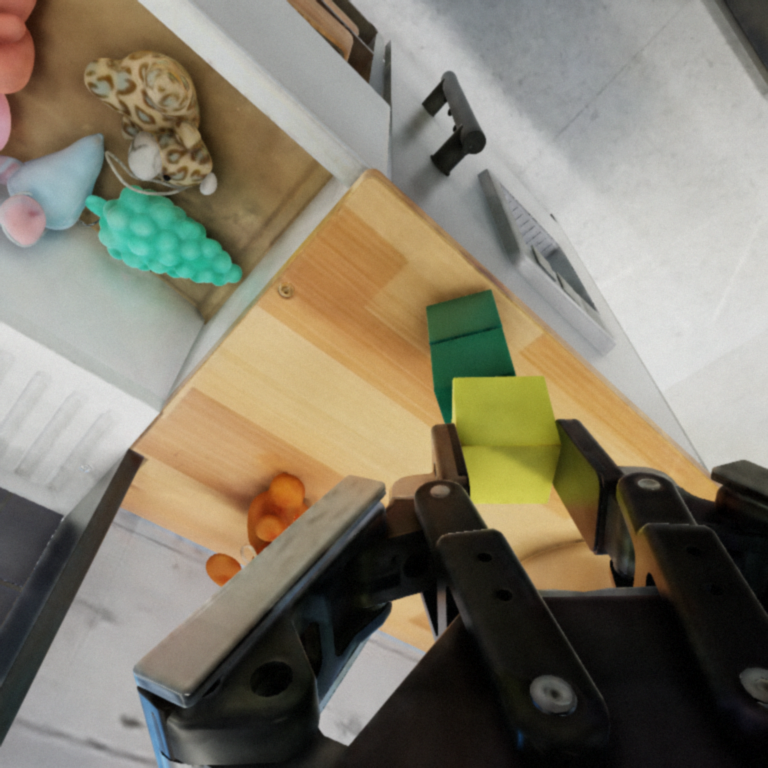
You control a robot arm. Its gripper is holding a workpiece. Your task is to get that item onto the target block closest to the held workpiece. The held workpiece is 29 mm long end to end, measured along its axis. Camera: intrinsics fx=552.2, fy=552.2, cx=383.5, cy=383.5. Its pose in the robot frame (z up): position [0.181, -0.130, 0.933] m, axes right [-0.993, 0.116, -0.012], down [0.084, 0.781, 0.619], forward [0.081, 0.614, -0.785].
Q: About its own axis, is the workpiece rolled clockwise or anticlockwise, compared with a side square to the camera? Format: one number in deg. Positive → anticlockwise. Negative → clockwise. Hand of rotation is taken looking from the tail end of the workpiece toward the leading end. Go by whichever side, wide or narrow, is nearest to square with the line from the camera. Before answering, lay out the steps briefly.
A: Across its leading end, its midline runs from (452, 407) to (539, 406)
Square to the camera, that would run from (452, 412) to (539, 401)
So it's rolled about 10° clockwise
So: -10

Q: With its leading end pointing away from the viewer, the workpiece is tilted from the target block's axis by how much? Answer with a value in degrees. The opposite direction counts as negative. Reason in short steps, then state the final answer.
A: Leading end at (495, 407)
20 mm back along its center line: (501, 452)
If it were straight, that would be at (504, 449)
The difference has a component of 3.5 px away from the viewer
At about 2.25 px/mm, that's 3.5 / 2.25 = 1.6 mm
Its tail end leans asin(1.6 / 20) = 5° that way, so its leading end points toward the viewer
So: -5

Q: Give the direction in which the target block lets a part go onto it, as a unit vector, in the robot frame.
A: [0.00, 0.00, -1.00]

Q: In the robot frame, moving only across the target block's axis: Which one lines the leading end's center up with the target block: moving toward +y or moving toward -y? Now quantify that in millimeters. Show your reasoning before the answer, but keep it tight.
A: Move to the right ≈ -4.8 mm, along [-0.99, -0.15, 0.00]
Move away from the viewer ≈ 9.4 mm, along [-0.15, 0.99, 0.00]
y: -4.8 × -0.15 + 9.4 × 0.99 = 10.0 mm
So: 10.0 mm +y

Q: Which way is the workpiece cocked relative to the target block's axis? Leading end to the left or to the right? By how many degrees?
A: 3° right

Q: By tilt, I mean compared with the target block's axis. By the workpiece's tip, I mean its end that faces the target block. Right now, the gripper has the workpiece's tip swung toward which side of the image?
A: Right

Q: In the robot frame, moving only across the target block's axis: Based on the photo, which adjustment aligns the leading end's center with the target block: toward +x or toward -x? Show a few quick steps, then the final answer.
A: Move to the right ≈ -4.8 mm, along [-0.99, -0.15, 0.00]
Move away from the viewer ≈ 9.4 mm, along [-0.15, 0.99, 0.00]
x: -4.8 × -0.99 + 9.4 × -0.15 = 3.3 mm
So: +x

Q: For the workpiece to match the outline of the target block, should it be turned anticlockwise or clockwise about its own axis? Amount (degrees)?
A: 14° anticlockwise

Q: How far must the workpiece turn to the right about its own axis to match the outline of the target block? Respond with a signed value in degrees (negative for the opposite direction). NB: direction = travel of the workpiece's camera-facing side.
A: -14

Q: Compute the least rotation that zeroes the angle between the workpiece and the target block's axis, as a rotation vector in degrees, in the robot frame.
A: [5, -2, 0]

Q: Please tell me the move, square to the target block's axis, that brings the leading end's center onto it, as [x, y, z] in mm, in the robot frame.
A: [3.3, 10.0, 0.0]

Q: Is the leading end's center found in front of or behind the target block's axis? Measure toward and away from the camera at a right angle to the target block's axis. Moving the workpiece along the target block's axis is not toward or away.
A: in front

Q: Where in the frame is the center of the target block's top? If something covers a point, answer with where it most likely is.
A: (482, 411)

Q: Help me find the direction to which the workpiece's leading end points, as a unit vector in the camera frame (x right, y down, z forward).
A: [0.04, -0.69, 0.73]

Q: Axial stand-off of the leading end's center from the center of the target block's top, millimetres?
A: 9.4 mm

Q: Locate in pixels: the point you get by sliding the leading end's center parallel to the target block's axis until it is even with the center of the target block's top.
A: (491, 389)
